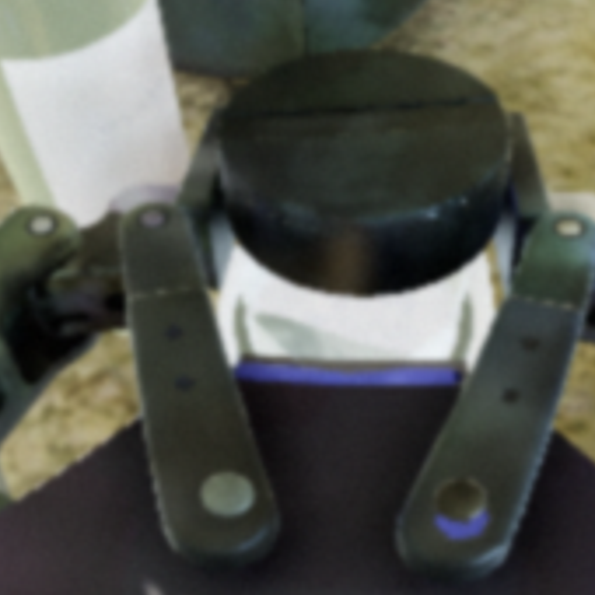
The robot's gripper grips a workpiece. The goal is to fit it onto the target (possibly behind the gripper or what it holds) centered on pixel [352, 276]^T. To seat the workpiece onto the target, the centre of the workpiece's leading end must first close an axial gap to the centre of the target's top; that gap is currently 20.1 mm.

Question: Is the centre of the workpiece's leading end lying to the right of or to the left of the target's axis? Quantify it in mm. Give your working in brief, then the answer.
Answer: Lower end at (364, 196), target at (352, 276)
Gap along the axis ≈ 20.1 mm
Pushed straight on, it lands at (364, 252)
Its miss has a component of 12.2 px to the right
Scale that way ≈ 4.64 px/mm
Offset = 12.2 / 4.64 = 2.6 mm
Answer: 2.6 mm right
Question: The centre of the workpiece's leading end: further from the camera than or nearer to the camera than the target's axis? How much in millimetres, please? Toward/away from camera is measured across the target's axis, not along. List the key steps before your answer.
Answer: Lower end at (364, 196), target at (352, 276)
Gap along the axis ≈ 20.1 mm
Pushed straight on, it lands at (364, 252)
Its miss has a component of 24.3 px further from the camera
Scale that way ≈ 3.67 px/mm
Offset = 24.3 / 3.67 = 6.6 mm
Answer: 6.6 mm further
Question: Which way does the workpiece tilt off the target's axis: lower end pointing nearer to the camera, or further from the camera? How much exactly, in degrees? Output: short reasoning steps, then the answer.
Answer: If it were straight, the workpiece would be seen about 40° from end-on
It's seen about 48° from end-on
Its upper end leans 48 - 40 = 8° further from the camera, so its lower end points nearer to the camera
Answer: 8° nearer
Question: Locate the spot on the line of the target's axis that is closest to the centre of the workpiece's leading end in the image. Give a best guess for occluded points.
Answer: (351, 221)
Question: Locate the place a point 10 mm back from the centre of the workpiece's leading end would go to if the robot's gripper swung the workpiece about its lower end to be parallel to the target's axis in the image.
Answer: (364, 163)
